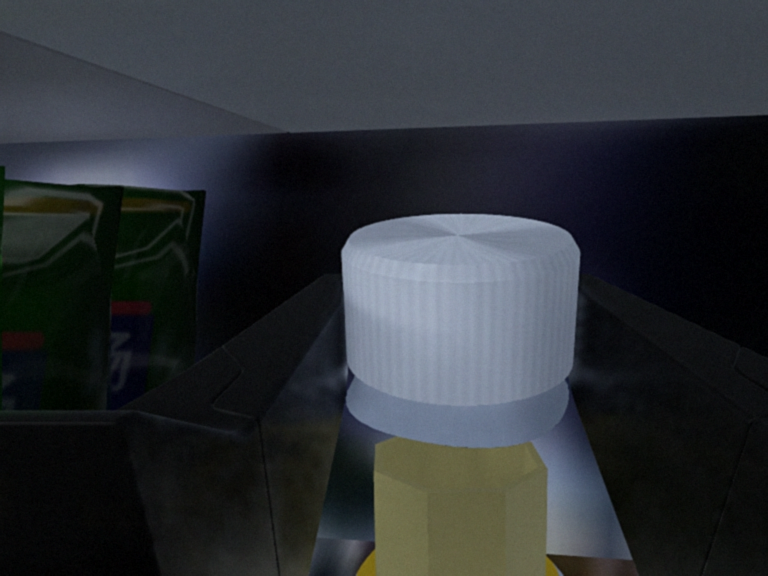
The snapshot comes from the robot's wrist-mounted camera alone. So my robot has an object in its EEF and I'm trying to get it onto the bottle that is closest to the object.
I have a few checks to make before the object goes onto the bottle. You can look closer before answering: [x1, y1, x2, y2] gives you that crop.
[260, 186, 650, 576]
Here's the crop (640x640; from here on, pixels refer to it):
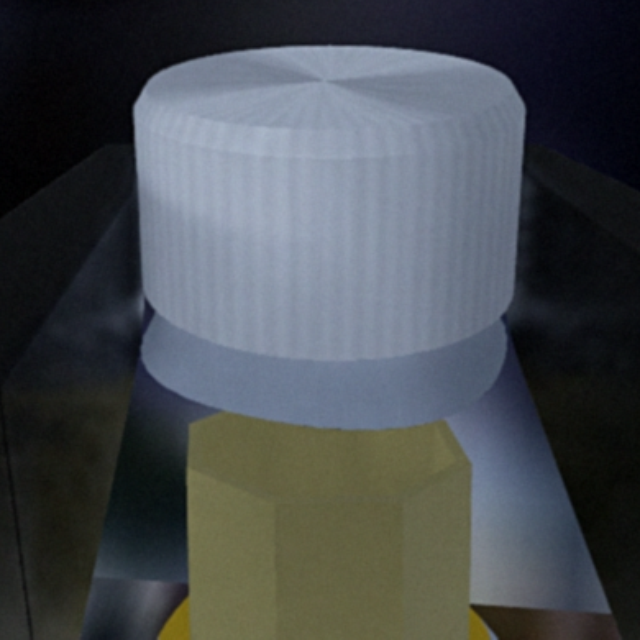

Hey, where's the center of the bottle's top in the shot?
(323, 442)

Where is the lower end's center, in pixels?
(323, 331)

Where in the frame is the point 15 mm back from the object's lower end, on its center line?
(324, 193)

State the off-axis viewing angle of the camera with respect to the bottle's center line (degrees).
67.9

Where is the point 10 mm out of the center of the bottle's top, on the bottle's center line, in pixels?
(323, 352)

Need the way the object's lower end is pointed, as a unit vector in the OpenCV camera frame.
[0.03, 0.95, 0.30]

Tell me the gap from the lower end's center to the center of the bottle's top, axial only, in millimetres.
13

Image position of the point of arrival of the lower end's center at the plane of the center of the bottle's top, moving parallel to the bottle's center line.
(324, 455)

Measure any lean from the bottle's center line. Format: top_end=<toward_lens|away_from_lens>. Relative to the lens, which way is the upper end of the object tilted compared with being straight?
top_end=toward_lens

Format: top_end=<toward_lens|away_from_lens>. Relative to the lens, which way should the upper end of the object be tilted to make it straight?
top_end=away_from_lens

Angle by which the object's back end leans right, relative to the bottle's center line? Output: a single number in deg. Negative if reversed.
0.5

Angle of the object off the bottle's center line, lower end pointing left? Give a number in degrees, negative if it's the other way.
0.5

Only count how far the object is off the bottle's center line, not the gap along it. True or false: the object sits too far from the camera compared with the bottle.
False
